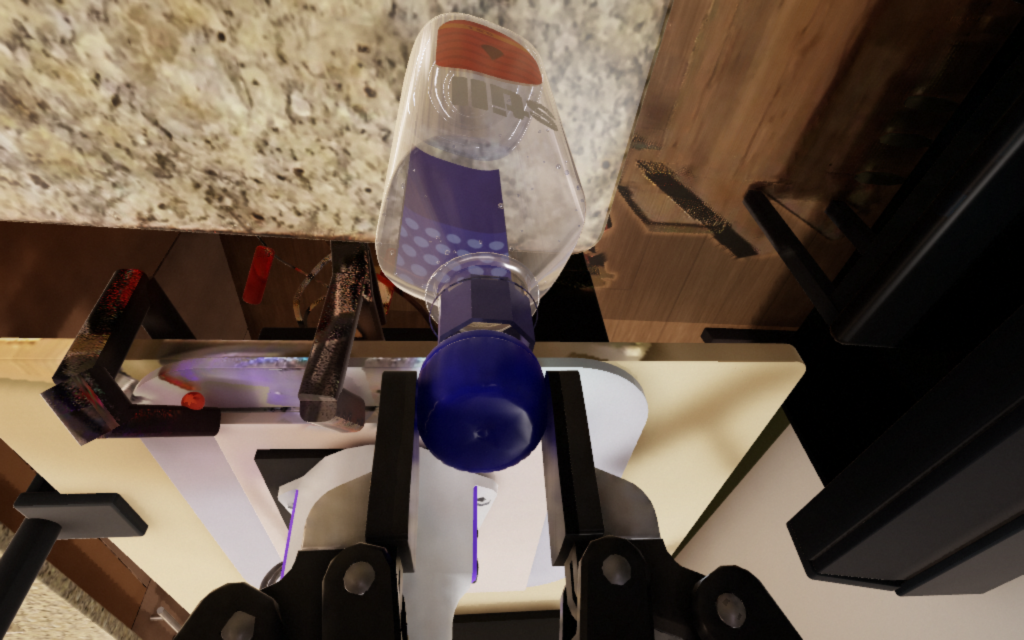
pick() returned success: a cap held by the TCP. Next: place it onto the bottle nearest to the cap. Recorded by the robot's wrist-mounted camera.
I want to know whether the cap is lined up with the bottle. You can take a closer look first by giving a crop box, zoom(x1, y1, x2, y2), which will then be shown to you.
zoom(370, 240, 610, 480)
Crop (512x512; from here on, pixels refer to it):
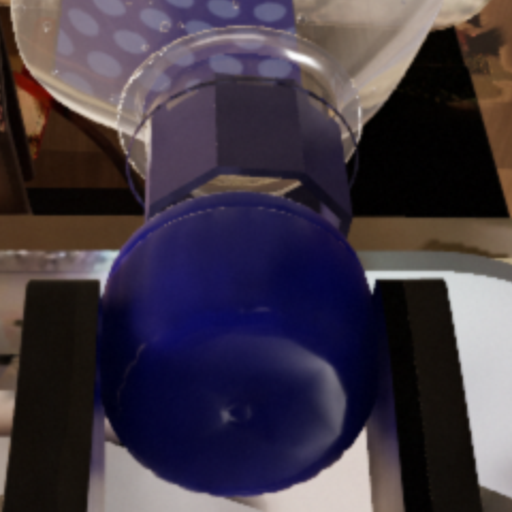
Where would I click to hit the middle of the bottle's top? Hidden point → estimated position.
(246, 240)
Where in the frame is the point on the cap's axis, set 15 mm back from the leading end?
(241, 378)
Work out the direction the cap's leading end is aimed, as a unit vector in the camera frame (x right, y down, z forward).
[-0.09, -0.51, 0.86]
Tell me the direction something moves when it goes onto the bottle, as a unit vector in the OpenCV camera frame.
[-0.07, -0.70, 0.71]
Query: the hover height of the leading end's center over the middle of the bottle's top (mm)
7
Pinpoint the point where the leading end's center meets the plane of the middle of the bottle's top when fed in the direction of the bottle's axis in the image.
(234, 251)
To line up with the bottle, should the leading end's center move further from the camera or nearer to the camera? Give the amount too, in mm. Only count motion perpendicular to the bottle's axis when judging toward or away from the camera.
2 mm nearer
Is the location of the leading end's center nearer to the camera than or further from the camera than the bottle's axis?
further
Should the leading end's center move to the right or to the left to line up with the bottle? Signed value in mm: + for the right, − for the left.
2
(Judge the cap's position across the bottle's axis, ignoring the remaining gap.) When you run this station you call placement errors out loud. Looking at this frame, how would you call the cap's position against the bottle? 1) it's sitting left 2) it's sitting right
1
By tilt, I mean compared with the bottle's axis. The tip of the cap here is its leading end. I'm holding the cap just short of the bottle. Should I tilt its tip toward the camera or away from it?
Toward the camera.
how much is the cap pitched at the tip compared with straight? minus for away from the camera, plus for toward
-14.3°
